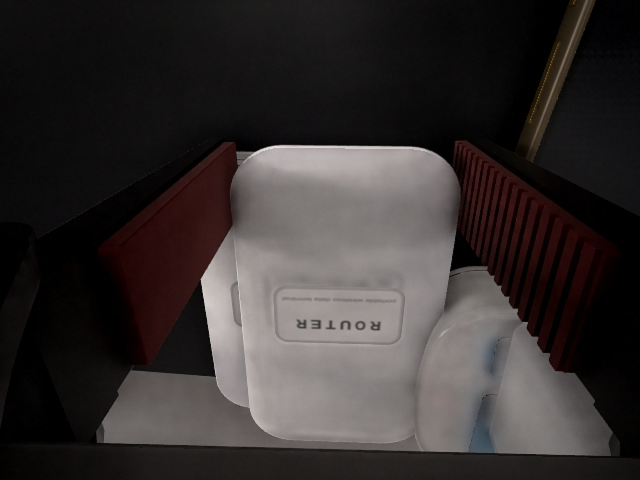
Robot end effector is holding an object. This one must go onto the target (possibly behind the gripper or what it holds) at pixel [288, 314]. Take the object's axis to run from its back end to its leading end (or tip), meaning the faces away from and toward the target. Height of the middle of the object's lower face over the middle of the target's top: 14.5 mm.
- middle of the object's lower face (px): (340, 318)
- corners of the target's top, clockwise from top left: (189, 178), (378, 181), (359, 413), (225, 408)
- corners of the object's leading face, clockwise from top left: (225, 144), (468, 146), (422, 442), (252, 436)
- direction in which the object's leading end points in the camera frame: [0.04, -0.41, 0.91]
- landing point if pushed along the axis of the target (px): (340, 291)
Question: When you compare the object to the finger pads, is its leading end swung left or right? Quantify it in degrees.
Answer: 0 degrees
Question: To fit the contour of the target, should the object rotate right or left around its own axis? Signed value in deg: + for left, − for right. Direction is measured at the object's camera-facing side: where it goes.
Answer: 0
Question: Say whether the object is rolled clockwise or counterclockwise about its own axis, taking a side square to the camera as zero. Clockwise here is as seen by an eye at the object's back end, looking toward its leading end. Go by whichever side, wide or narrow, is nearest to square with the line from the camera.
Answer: clockwise
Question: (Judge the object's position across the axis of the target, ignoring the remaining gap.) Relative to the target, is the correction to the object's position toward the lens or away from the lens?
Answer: Away from the lens
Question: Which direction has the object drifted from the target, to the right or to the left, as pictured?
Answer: It has drifted to the right.
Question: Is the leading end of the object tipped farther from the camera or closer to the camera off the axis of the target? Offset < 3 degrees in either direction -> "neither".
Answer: farther
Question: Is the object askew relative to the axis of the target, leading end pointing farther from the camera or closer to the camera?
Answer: farther
